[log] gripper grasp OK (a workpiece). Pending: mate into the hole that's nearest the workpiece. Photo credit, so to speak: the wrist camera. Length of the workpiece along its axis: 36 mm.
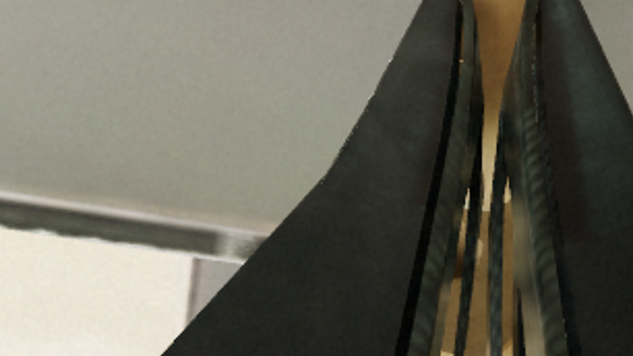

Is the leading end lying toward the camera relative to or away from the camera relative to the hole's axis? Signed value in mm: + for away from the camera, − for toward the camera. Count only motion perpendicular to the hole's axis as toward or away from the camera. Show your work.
Leading end at (479, 191), hole at (445, 247)
Gap along the axis ≈ 16.4 mm
Pushed straight in, it lands at (472, 268)
Its miss has a component of 18.7 px toward the camera
Scale that way ≈ 6.85 px/mm
Offset = 18.7 / 6.85 = 2.7 mm
Final answer: -2.7
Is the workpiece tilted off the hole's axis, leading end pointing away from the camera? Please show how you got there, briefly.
Leading end at (479, 191)
20 mm back along its center line: (489, 59)
If it were straight, that would be at (491, 72)
The difference has a component of 12.9 px away from the camera
At about 7.45 px/mm, that's 12.9 / 7.45 = 1.7 mm
Its tail end leans asin(1.7 / 20) = 5° that way, so its leading end points toward the camera
Final answer: no
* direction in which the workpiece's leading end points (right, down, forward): [-0.01, 0.72, 0.69]
